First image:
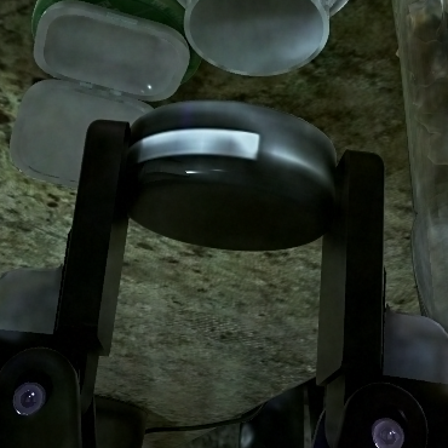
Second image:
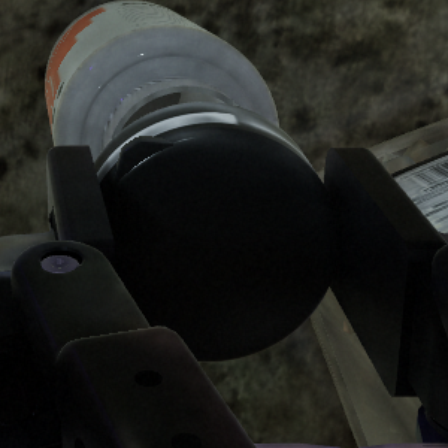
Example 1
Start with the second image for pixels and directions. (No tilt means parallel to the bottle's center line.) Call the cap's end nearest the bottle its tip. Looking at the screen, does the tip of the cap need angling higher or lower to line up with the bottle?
Lower
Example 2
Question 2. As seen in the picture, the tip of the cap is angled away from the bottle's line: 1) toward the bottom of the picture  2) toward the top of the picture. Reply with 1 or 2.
2
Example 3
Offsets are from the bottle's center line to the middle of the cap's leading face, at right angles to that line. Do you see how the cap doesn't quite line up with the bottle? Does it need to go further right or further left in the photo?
It needs to go further right.
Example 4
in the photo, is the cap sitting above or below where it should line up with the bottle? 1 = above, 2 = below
2
